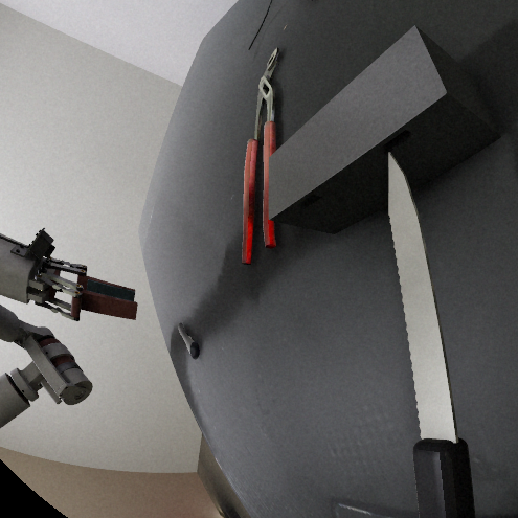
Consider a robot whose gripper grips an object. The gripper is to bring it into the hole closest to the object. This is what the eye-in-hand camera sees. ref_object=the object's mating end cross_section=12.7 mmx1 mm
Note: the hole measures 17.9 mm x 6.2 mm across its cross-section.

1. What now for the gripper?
Tilt the object's tail end 4° further from the camera, pivoting on its leading end. Twist it 15° clockwise, as seen from its tail end. Shift the object 0.0030 m to the right and 0.0037 m further from the camera. Then guide it straight in.
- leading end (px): (389, 152)
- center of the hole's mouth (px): (394, 143)
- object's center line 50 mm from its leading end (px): (412, 269)
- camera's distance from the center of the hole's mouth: 14.2 cm
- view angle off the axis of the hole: 56°
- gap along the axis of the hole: 0.0062 m
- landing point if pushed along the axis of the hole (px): (386, 140)
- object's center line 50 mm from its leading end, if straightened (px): (416, 271)
